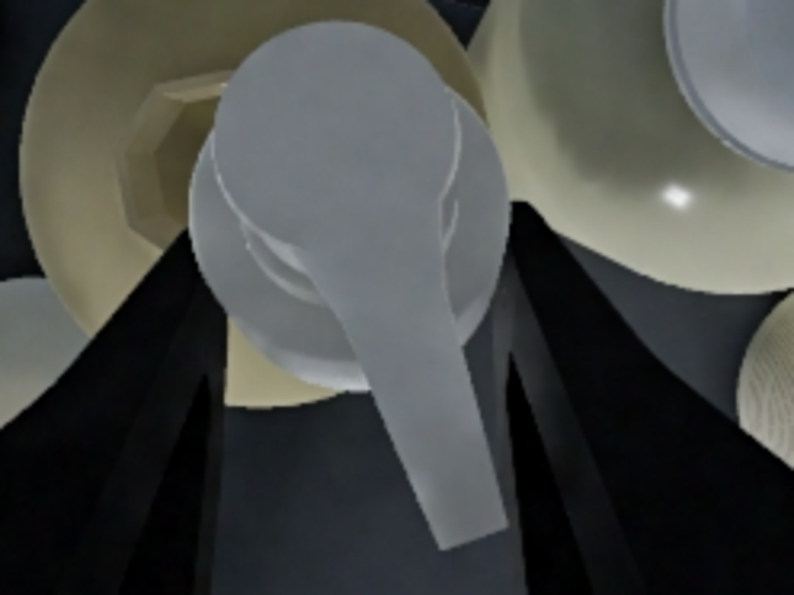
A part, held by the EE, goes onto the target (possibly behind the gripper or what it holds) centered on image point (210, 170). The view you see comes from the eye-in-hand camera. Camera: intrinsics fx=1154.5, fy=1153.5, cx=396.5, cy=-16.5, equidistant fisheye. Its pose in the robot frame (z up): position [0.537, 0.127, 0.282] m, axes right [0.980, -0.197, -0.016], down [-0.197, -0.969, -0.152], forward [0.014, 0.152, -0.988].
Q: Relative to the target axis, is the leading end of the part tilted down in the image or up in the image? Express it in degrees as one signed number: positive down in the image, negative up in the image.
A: 17

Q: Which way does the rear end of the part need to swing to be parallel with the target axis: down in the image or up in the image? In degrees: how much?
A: Down, 17 degrees

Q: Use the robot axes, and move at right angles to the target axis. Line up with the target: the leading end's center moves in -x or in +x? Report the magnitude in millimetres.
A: -x, 16.0 mm

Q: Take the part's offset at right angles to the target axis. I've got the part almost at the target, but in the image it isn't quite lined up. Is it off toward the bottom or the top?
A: bottom

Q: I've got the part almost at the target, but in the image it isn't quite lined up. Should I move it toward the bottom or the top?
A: top

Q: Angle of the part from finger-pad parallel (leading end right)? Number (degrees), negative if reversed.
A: 1

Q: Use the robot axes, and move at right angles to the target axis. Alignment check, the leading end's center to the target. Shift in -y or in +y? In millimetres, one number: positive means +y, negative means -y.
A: 11.6

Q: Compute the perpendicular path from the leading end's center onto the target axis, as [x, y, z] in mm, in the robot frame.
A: [-16.0, 11.6, 0.0]

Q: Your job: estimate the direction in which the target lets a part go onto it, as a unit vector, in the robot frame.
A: [0.00, 0.00, -1.00]

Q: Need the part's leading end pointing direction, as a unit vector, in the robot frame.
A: [-0.06, -0.29, -0.96]

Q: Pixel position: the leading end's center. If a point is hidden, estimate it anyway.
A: (358, 251)

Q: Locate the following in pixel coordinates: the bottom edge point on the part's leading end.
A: (356, 391)

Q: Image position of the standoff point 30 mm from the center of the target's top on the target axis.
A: (152, 172)

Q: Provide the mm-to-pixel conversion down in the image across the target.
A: 8.5

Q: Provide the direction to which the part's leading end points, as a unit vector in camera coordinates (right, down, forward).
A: [0.01, 0.44, 0.90]

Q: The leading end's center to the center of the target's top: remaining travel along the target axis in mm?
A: Can't tell exactly from nearly end-on: about 11 to 25 mm. A side view would help.

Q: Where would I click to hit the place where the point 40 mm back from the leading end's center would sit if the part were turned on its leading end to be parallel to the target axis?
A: (329, 296)

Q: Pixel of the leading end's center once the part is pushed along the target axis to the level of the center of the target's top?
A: (363, 243)

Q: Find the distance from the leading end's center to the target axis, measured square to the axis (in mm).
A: 19.7 mm
